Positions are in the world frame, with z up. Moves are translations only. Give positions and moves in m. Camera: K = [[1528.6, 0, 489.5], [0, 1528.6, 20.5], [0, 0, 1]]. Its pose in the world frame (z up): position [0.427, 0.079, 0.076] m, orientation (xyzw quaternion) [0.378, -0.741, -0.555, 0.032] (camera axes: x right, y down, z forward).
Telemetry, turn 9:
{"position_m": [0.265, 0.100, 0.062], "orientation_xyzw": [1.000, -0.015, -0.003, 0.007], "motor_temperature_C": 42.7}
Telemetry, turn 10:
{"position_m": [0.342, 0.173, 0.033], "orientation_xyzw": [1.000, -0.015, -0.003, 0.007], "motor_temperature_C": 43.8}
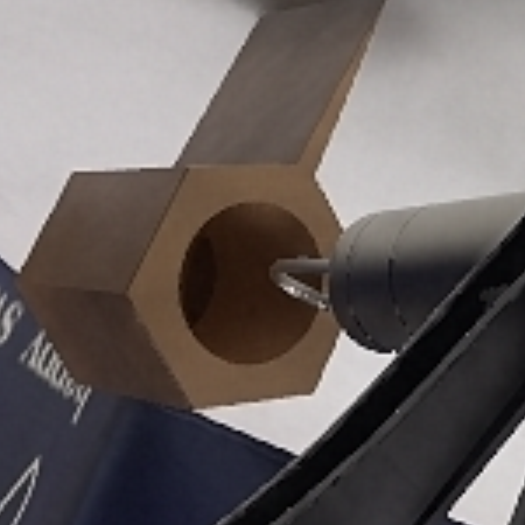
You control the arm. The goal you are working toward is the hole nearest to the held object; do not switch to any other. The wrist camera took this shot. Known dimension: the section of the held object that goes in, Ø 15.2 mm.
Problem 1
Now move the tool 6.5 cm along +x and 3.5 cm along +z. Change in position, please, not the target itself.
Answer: [0.065, 0.000, 0.035]

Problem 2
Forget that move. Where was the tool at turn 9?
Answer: [0.265, 0.100, 0.062]

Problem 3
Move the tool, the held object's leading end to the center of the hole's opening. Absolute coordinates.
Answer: [0.342, 0.183, 0.033]
